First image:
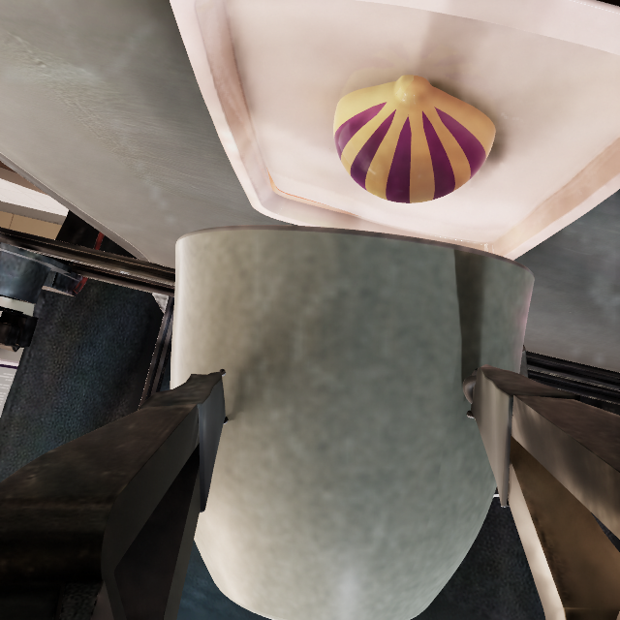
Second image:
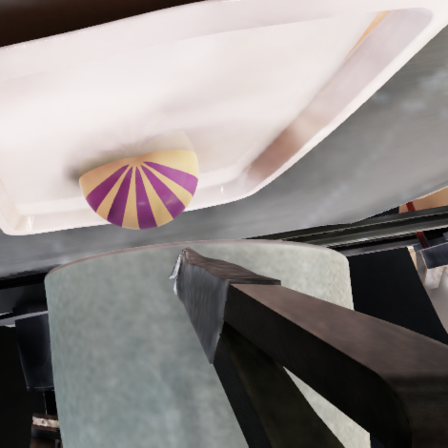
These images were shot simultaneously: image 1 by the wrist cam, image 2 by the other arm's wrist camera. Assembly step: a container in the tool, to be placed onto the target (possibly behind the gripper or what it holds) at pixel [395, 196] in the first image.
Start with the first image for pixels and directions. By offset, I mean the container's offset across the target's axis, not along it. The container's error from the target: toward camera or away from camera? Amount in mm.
Away from camera, 9.0 mm.
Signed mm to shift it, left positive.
-9.9 mm
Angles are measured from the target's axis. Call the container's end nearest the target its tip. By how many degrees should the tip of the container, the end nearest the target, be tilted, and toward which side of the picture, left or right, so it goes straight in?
8° to the right
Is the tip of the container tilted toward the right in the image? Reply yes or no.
no
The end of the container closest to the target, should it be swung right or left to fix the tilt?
It should be swung right.
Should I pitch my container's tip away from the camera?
Yes.
